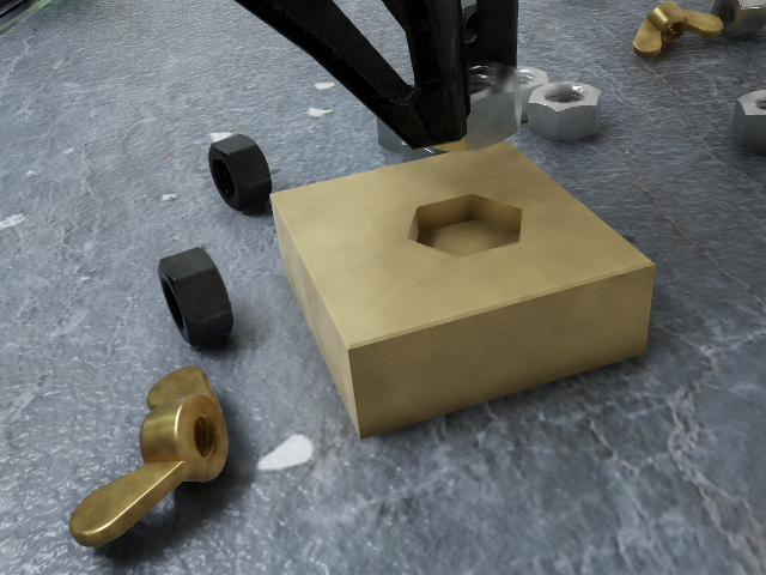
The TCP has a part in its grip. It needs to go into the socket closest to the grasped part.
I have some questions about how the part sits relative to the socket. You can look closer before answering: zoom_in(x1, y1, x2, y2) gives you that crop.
zoom_in(350, 40, 600, 290)
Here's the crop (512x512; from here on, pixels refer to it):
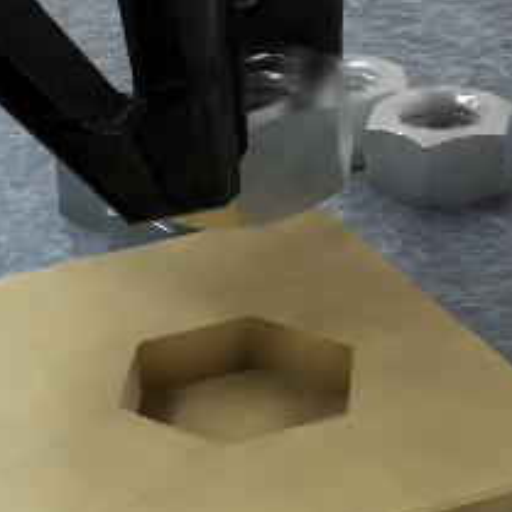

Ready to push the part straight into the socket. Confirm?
Not yet. Tilt the part's upper end 8 deg to the right and 2 deg further from the camera, pivoting on its bottom. Shift the part 2.6 mm to the left and 18.1 mm nearer to the camera. Then guide it straight in.
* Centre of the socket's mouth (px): (237,376)
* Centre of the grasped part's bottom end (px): (253,184)
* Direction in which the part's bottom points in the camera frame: [0.22, 0.79, 0.57]
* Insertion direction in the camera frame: [0.09, 0.83, 0.56]

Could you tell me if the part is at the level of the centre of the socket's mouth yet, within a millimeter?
No
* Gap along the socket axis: 16.3 mm
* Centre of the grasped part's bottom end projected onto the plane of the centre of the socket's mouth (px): (257,304)
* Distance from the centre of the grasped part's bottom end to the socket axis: 18.3 mm
